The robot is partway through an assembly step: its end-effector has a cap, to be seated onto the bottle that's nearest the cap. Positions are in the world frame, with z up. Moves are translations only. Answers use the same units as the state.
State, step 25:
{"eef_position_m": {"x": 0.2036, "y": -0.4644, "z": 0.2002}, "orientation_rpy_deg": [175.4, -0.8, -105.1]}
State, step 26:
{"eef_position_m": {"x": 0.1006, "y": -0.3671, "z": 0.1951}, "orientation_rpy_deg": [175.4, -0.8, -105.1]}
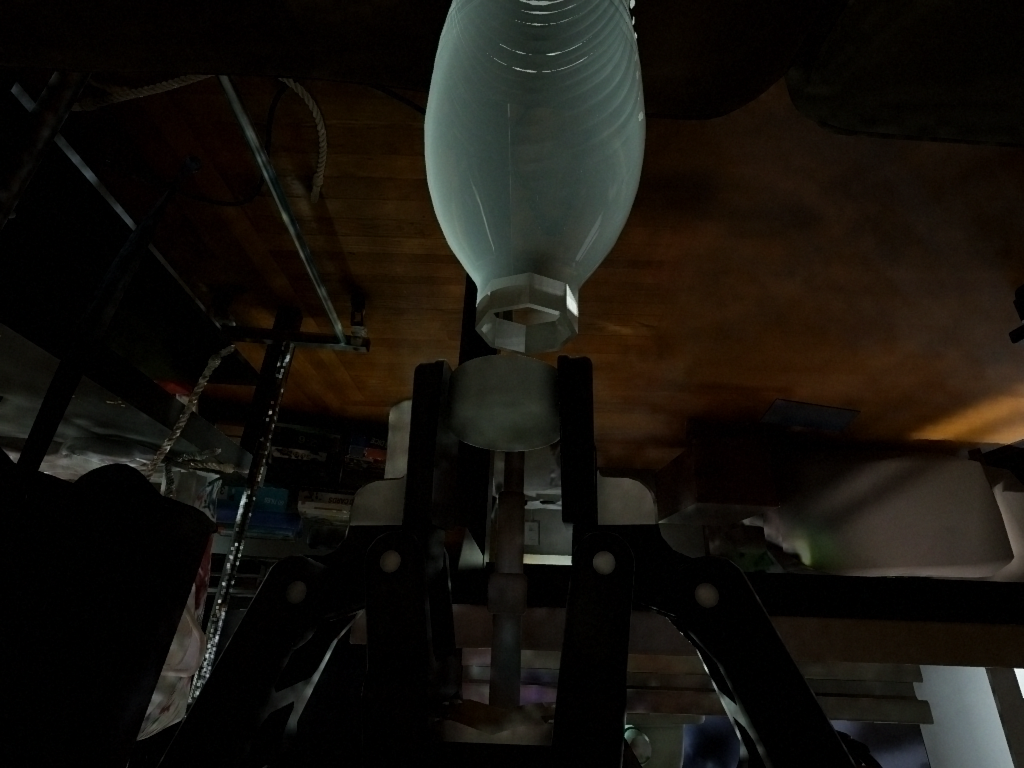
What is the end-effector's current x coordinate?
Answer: 0.1006 m
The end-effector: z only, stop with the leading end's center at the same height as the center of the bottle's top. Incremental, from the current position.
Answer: {"x": 0.0000, "y": 0.0000, "z": -0.0106}
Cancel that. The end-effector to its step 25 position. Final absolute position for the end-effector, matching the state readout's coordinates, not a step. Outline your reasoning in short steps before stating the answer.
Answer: Now at {"x": 0.1006, "y": -0.3671, "z": 0.1951}
Move by {"x": 0.1030, "y": -0.0973, "z": 0.0051}
x: 0.1006 + 0.1030 = 0.2036
y: -0.3671 - 0.0973 = -0.4644
z: 0.1951 + 0.0051 = 0.2002
Answer: {"x": 0.2036, "y": -0.4644, "z": 0.2002}
